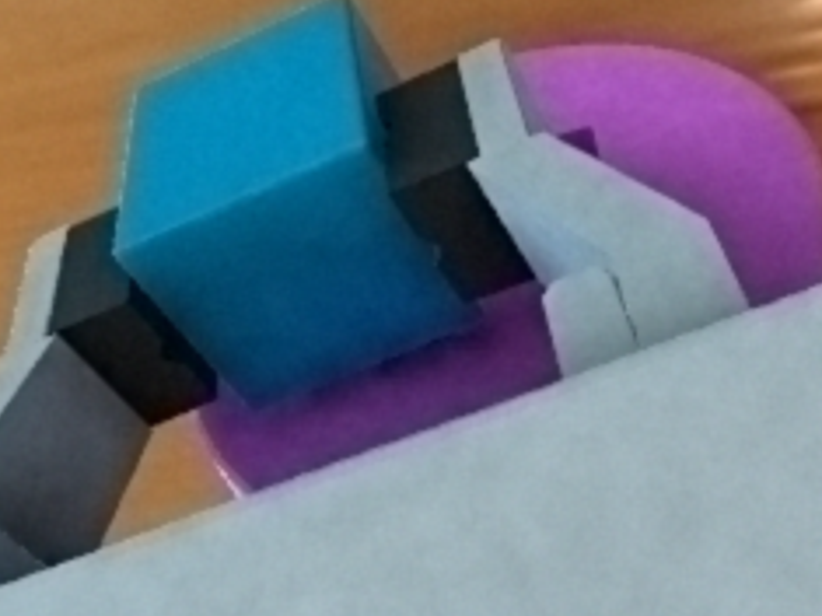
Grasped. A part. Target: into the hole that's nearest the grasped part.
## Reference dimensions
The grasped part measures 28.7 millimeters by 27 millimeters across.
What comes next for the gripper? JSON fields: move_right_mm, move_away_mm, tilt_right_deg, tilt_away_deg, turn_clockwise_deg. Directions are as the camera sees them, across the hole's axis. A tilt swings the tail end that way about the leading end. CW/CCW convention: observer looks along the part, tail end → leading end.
{"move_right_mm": 15.5, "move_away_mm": 2.3, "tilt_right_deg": 6, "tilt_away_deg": 7, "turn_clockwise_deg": 6}

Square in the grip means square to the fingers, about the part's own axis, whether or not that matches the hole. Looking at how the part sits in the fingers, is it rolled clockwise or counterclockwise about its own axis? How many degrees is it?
counterclockwise, 1.1°
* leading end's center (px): [356, 275]
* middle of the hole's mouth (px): [480, 235]
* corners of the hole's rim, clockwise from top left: [366, 192], [592, 125], [629, 291], [351, 363]
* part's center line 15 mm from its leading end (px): [296, 193]
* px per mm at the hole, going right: 8.1
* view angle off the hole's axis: 52.3°
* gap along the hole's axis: 5 mm
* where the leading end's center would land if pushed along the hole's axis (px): [373, 306]
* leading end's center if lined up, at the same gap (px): [465, 204]
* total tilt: 8.9°
